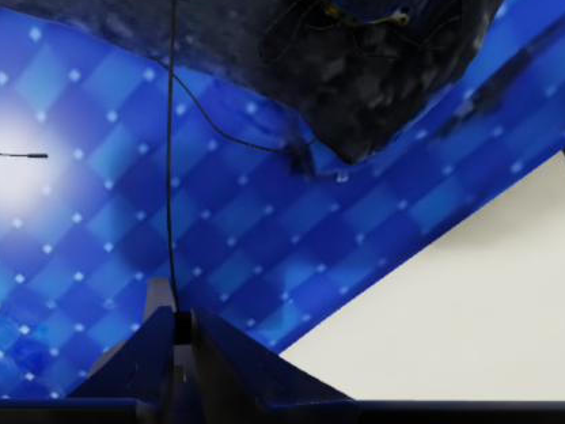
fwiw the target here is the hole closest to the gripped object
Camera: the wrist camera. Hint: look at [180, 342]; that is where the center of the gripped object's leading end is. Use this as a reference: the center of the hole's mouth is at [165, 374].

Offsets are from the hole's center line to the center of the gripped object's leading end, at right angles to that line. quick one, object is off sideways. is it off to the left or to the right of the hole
to the right
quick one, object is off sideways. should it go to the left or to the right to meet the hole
to the left
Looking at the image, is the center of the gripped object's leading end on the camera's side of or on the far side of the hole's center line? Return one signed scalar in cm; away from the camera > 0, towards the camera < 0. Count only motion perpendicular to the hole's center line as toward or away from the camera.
+0.2
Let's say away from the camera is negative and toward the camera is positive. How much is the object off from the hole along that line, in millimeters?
-2 mm
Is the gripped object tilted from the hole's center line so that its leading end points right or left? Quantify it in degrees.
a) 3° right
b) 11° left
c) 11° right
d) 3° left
d
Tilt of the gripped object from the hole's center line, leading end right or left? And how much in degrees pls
3° left
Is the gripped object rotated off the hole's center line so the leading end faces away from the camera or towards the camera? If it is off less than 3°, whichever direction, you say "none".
Away
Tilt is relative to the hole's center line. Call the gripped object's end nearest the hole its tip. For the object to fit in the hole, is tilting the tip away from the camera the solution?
No
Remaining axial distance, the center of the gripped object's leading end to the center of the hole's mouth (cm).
1.1 cm
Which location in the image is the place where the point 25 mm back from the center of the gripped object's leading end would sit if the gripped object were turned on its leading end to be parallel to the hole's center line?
[178, 270]
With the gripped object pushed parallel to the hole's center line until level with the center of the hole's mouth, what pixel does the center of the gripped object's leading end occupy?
[181, 369]
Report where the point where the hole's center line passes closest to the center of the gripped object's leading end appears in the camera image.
[163, 346]
